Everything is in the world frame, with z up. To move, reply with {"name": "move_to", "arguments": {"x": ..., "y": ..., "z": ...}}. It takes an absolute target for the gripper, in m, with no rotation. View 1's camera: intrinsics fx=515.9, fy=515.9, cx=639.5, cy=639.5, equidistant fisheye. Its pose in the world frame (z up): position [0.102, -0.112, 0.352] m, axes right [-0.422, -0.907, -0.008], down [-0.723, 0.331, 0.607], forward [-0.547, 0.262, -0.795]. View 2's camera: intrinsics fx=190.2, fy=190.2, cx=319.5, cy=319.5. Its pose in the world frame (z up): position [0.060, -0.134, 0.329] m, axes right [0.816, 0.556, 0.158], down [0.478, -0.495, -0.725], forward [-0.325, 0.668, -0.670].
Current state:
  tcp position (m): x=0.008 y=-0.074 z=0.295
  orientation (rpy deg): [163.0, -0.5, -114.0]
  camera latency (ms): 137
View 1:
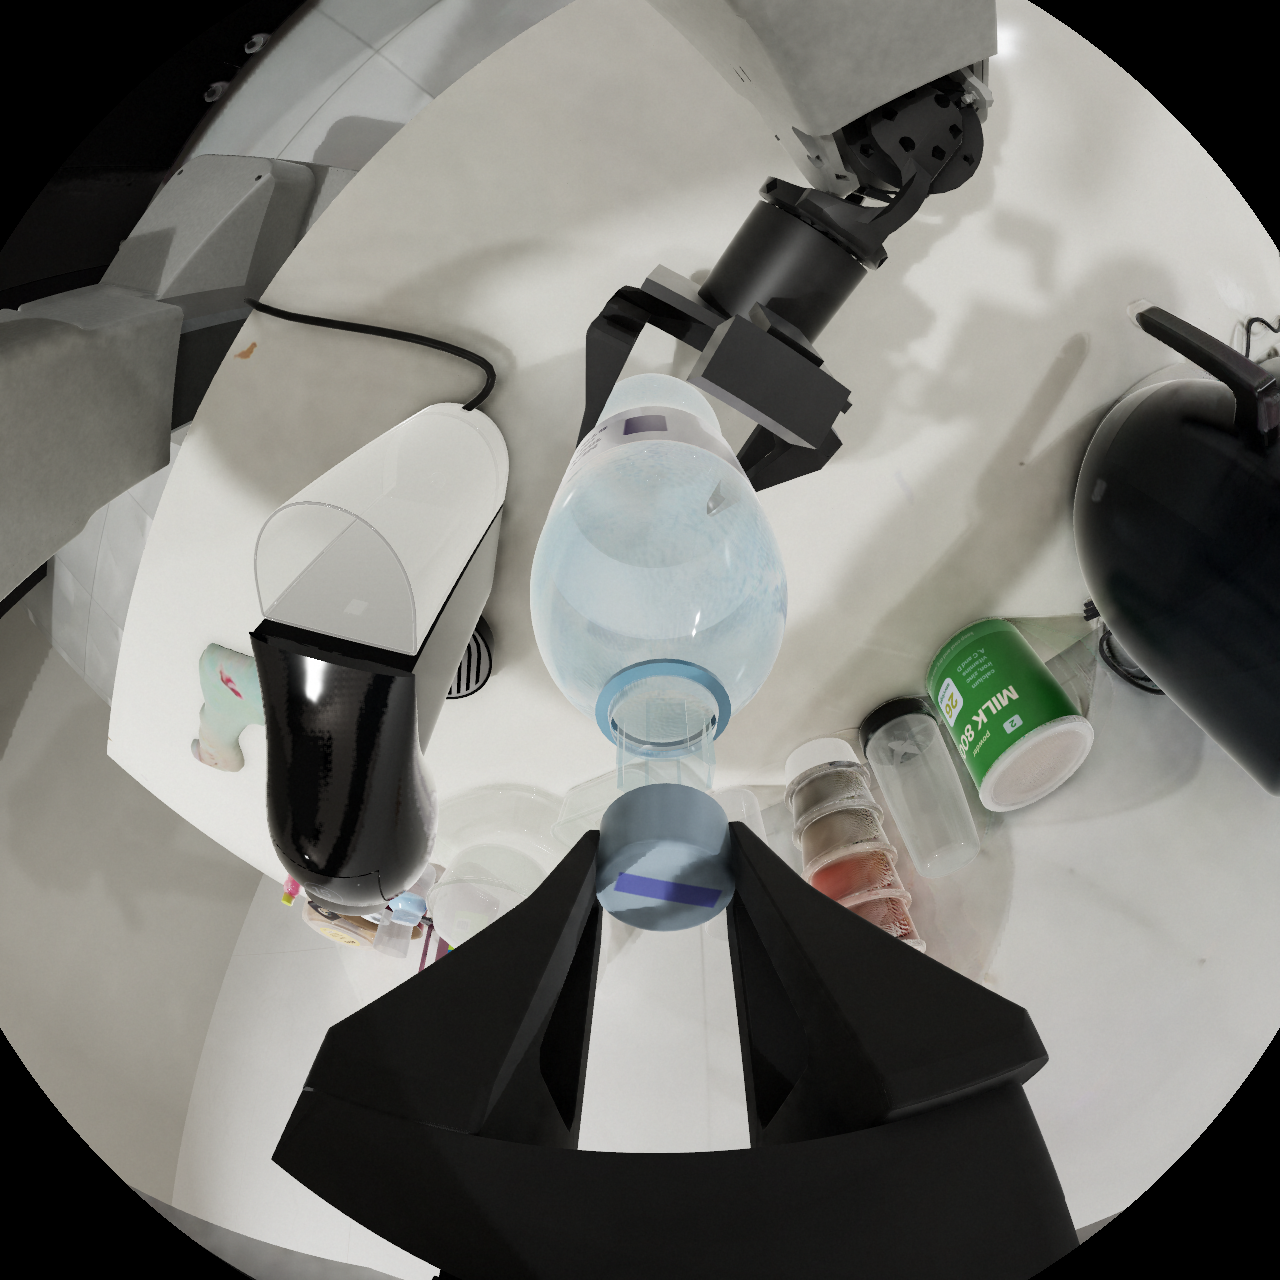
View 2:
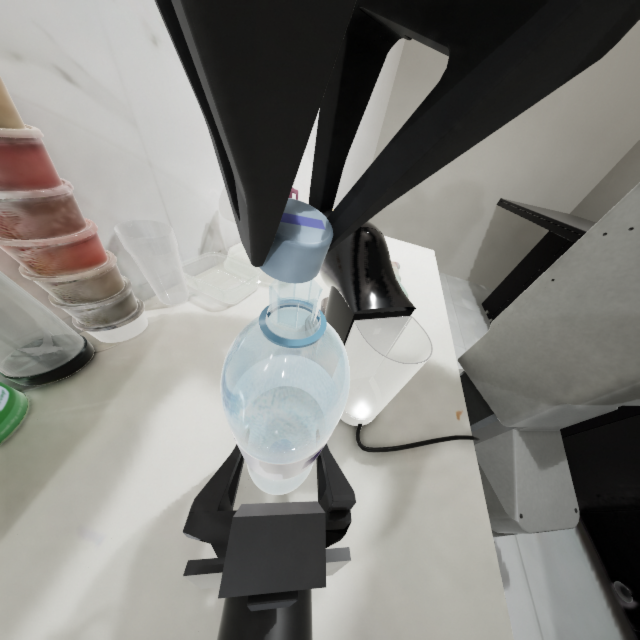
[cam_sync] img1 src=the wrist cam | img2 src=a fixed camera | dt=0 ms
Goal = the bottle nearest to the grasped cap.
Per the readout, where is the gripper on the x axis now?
0.008 m
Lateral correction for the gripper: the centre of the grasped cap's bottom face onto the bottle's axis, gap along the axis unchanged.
{"name": "move_to", "arguments": {"x": 0.017, "y": -0.078, "z": 0.295}}
